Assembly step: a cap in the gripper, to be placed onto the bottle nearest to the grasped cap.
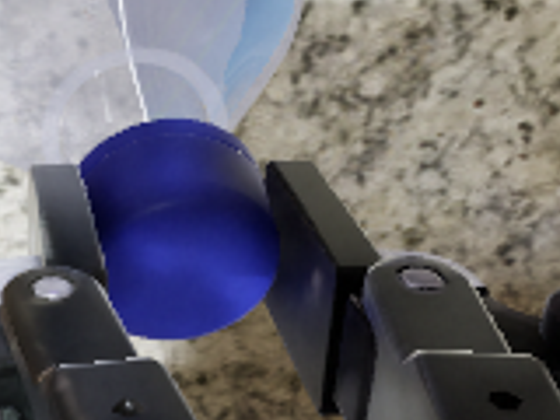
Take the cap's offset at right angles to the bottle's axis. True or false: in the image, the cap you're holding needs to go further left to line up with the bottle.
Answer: True
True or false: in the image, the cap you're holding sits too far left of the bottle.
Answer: False
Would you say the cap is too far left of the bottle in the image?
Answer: No
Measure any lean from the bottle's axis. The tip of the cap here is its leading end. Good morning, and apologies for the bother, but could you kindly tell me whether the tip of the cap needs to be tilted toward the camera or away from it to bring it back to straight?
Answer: Away
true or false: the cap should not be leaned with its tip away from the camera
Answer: false
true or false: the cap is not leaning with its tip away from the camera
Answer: true
